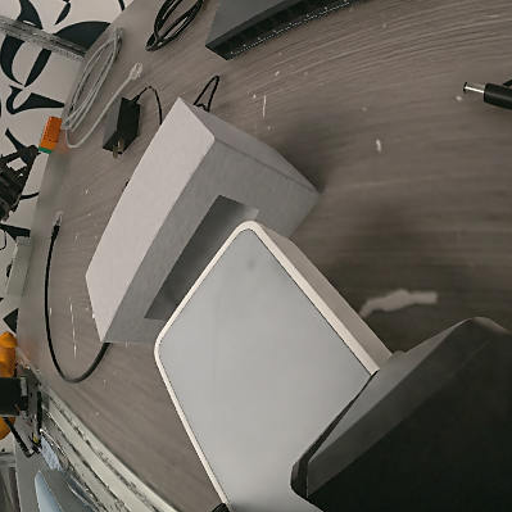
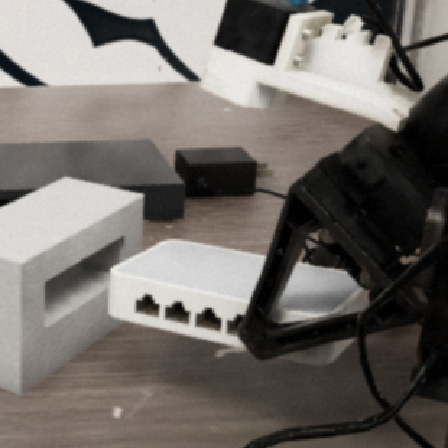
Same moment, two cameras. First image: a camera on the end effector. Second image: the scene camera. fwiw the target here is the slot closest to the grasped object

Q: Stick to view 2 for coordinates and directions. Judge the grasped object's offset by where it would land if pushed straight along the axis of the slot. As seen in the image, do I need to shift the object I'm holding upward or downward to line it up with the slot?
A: downward

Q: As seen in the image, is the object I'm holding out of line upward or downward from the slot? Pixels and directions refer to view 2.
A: upward

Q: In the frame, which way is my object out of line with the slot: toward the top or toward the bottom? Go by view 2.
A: top

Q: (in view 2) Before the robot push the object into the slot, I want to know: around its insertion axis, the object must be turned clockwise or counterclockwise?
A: Counterclockwise

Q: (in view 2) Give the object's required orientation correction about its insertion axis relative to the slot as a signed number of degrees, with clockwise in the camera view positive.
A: -6°

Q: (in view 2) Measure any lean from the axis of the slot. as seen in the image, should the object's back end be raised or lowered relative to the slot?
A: it should be lowered.

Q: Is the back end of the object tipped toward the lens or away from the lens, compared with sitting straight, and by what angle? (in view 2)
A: Away from the lens, 2°

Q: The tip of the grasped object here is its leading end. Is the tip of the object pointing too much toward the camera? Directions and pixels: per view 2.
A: Yes

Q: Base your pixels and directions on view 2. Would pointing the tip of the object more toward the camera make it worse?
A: Yes

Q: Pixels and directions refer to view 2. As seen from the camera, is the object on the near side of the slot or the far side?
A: far
